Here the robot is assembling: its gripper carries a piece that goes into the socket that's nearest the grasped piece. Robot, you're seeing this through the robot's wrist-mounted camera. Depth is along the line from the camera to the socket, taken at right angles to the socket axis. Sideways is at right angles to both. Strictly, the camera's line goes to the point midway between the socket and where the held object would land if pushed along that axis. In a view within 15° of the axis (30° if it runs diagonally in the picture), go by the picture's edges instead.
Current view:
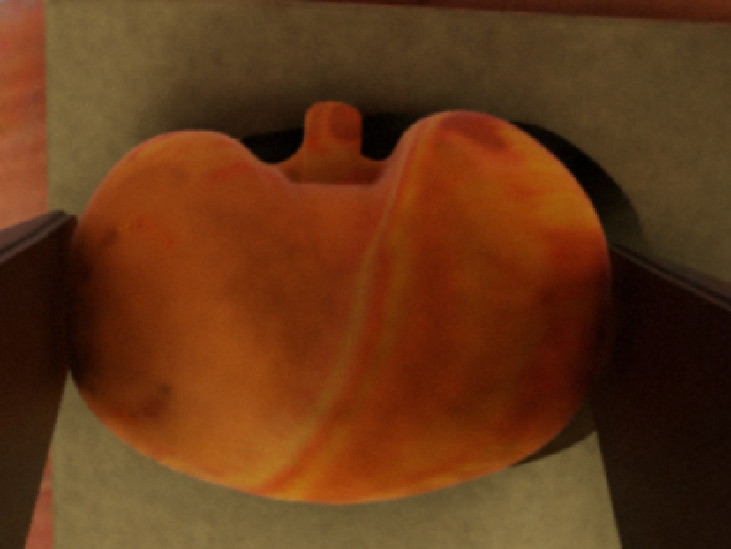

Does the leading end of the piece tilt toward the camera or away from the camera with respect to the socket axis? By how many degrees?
away, 10 degrees

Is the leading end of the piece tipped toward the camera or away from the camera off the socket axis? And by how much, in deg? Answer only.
away, 10 degrees

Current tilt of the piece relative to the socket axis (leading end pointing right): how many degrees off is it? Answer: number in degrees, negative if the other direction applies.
-10

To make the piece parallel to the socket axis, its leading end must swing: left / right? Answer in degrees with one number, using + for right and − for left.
10

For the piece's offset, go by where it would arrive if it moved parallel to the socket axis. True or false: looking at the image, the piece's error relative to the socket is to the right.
False
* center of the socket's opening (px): (390, 304)
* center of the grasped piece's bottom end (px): (331, 298)
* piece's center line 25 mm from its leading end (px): (345, 349)
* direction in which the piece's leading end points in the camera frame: [-0.01, -0.23, 0.97]
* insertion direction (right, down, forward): [0.22, -0.27, 0.94]
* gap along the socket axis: 8.9 mm
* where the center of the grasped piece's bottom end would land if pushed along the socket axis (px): (344, 281)
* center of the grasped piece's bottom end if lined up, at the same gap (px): (380, 322)
